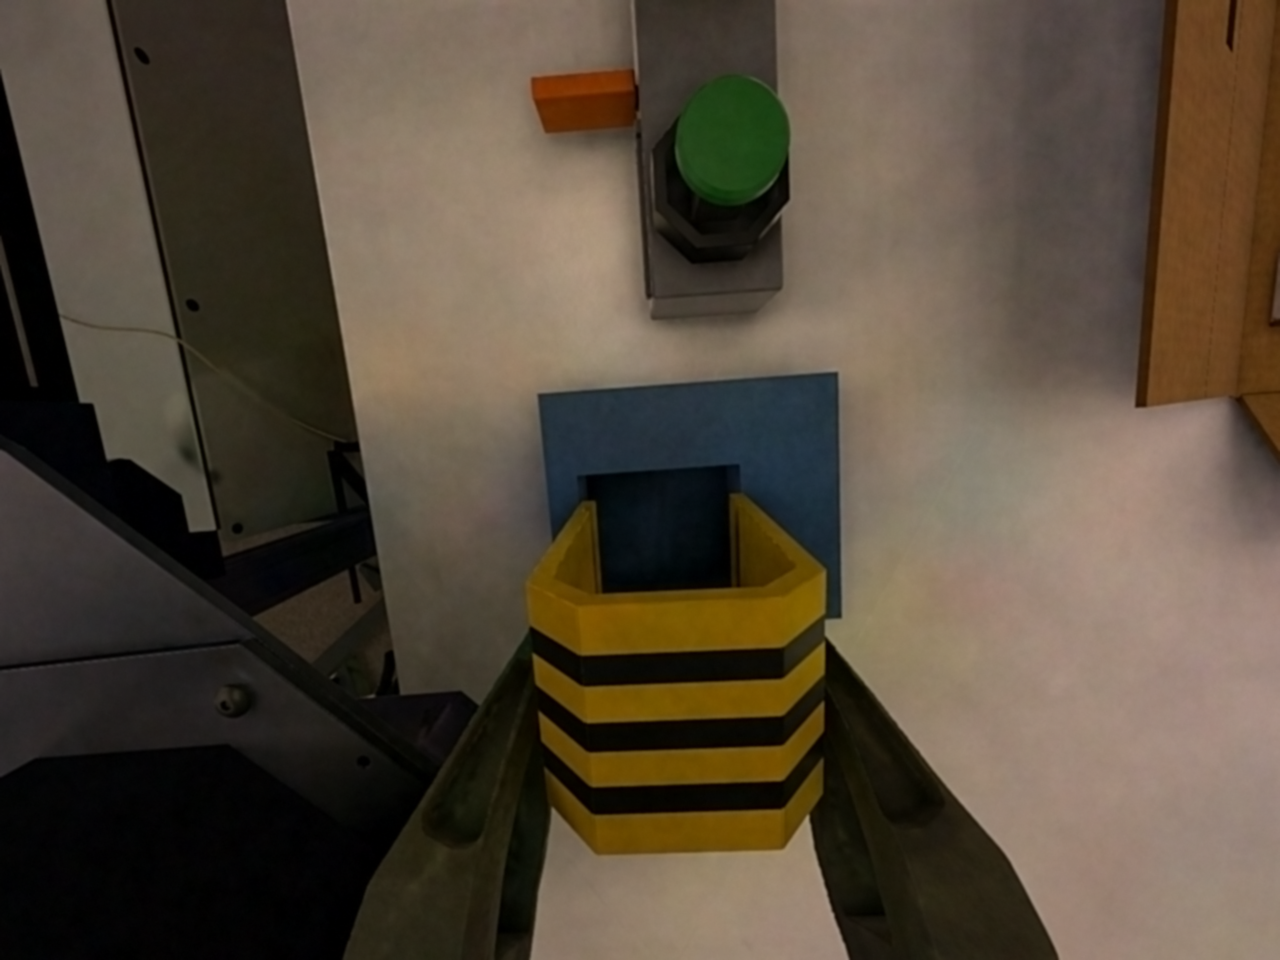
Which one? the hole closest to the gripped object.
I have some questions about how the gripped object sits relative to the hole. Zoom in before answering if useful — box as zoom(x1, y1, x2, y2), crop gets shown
zoom(450, 350, 920, 820)
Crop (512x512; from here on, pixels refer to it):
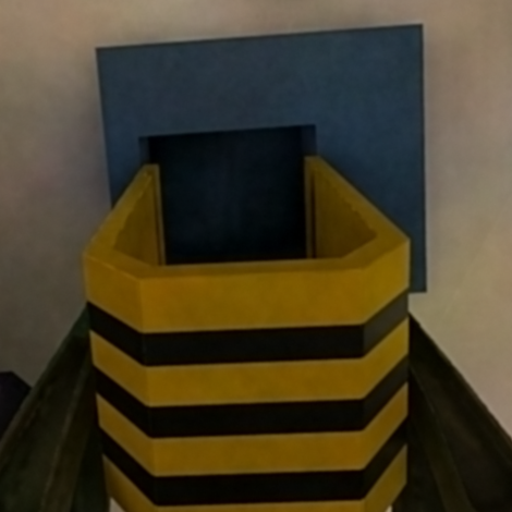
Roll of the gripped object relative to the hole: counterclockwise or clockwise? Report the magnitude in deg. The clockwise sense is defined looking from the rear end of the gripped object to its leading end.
1° clockwise
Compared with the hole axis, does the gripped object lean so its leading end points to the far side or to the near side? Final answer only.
near side
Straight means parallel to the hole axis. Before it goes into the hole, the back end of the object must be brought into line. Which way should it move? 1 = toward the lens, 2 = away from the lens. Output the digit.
1
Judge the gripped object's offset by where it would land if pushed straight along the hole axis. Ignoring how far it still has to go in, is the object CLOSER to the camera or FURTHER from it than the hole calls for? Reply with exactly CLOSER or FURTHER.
FURTHER
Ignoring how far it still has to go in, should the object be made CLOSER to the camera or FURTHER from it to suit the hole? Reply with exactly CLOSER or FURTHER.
CLOSER
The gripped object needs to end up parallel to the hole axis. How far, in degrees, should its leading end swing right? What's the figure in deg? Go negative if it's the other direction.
-1
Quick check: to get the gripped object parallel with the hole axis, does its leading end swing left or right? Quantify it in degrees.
1° left
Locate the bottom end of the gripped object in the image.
[234, 231]
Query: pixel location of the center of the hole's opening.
[231, 204]
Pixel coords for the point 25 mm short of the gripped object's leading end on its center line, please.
[237, 261]
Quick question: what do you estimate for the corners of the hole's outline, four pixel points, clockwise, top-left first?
[137, 136], [315, 124], [322, 269], [151, 281]
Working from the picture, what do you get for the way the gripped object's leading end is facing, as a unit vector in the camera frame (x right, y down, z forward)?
[0.02, -0.16, 0.99]
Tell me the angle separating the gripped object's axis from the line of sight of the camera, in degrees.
20
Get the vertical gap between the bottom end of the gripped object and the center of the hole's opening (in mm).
3
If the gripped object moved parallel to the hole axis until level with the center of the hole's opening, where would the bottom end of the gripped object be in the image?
[234, 229]
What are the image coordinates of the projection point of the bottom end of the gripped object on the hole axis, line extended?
[232, 206]
